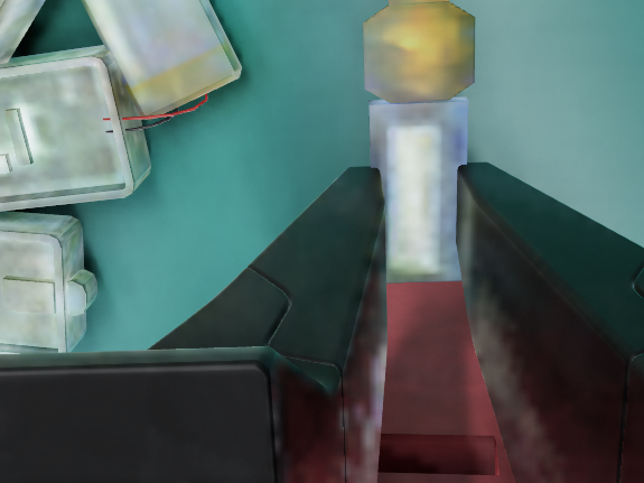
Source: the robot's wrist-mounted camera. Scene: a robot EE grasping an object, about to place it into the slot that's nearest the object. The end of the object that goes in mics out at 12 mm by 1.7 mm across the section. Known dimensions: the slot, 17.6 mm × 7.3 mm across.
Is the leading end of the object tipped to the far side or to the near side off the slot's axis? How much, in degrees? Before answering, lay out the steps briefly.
If it were straight, the object would be seen about 65° from end-on
It's seen about 55° from end-on
Its rear end leans 65 - 55 = 10° to the near side, so its leading end points to the far side
Answer: 10° to the far side

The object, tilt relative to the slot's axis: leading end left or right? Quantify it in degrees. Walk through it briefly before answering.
Leading end at (418, 279)
30 mm back along its center line: (416, 66)
If it were straight, that would be at (408, 54)
The difference has a component of 7.8 px right
At about 8.25 px/mm, that's 7.8 / 8.25 = 0.9 mm
Its rear end leans asin(0.9 / 30) = 2° that way, so its leading end points left
Answer: 2° left

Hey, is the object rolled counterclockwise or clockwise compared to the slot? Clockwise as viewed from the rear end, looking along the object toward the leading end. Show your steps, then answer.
Across its leading end, its midline runs from (372, 281) to (463, 277)
Matched to the slot, that would run from (372, 277) to (464, 280)
So it's rolled about 7° counterclockwise
Answer: Counterclockwise

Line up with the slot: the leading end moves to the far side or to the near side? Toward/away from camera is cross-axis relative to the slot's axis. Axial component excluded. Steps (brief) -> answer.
Leading end at (418, 279), slot at (423, 453)
Gap along the axis ≈ 16.6 mm
Pushed straight in, it lands at (423, 395)
Its miss has a component of 58.4 px to the far side
Scale that way ≈ 4.77 px/mm
Offset = 58.4 / 4.77 = 12.2 mm
Answer: Near side
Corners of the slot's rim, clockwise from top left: (353, 432), (495, 435), (499, 475), (347, 471)
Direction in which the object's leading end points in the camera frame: [0.04, 0.94, 0.35]
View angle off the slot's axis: 54°
